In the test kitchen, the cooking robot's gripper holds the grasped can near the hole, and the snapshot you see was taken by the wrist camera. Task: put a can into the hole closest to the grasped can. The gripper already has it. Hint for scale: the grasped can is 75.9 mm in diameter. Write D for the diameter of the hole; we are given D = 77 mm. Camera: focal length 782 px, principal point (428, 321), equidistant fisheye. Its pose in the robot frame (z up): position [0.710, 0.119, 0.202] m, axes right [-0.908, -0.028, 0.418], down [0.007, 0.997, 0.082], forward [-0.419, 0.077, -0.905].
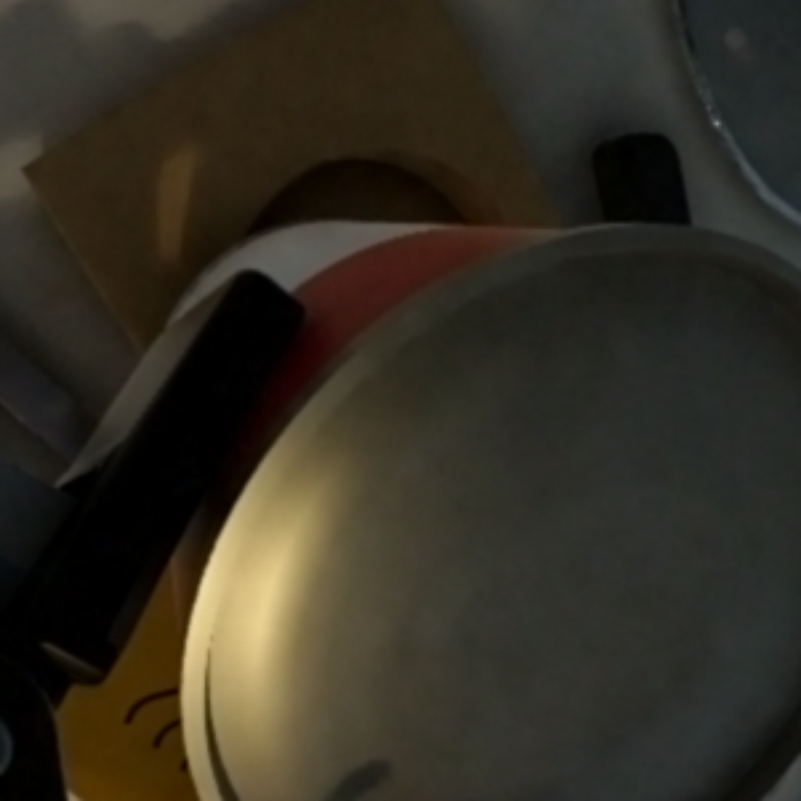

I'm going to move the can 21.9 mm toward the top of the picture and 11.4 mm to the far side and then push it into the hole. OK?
No. Tilt the can's tail end 4° toward the top of the picture and 3° to the far side, pivoting on its leading end. Then make that move, and guide it straight in.

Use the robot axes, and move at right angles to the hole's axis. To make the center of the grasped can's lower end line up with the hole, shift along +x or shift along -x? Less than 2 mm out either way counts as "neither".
-x

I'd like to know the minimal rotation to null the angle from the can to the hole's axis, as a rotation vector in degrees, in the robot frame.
[3, -4, 0]

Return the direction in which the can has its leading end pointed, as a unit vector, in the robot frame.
[-0.07, -0.05, -1.00]

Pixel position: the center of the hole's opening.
(389, 312)

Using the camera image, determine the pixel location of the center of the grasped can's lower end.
(329, 395)

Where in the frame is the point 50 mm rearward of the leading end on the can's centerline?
(404, 464)

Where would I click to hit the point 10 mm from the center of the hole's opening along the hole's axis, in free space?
(405, 316)

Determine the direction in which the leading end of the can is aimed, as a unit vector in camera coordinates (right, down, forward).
[-0.35, -0.13, 0.93]

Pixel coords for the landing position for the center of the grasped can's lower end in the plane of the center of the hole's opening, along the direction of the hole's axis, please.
(314, 386)

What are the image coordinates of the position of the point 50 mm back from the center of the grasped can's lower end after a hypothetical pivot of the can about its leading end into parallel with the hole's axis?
(427, 448)

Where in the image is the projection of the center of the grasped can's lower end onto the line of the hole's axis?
(408, 316)
